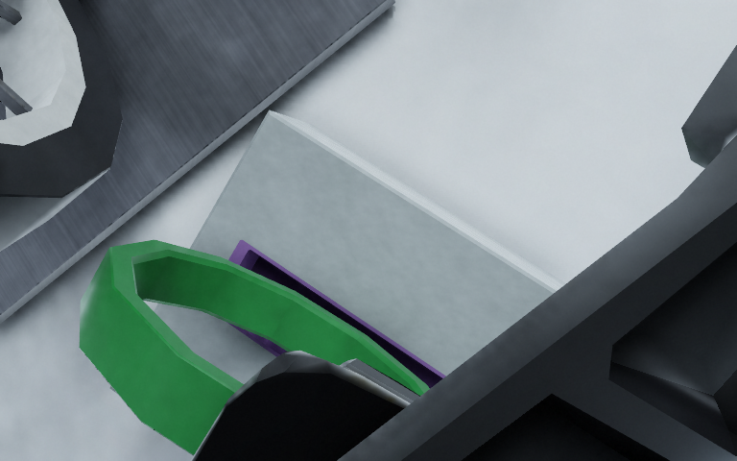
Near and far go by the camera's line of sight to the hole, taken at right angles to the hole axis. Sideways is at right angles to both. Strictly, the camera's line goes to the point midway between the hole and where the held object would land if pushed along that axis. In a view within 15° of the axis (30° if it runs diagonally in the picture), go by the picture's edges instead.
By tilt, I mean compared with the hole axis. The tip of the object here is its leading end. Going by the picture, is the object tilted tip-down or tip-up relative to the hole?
tip-up
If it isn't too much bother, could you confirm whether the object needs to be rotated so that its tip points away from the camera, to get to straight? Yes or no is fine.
No
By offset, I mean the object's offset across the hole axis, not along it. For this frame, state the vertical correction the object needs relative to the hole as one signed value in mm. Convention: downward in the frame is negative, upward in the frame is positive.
-4 mm
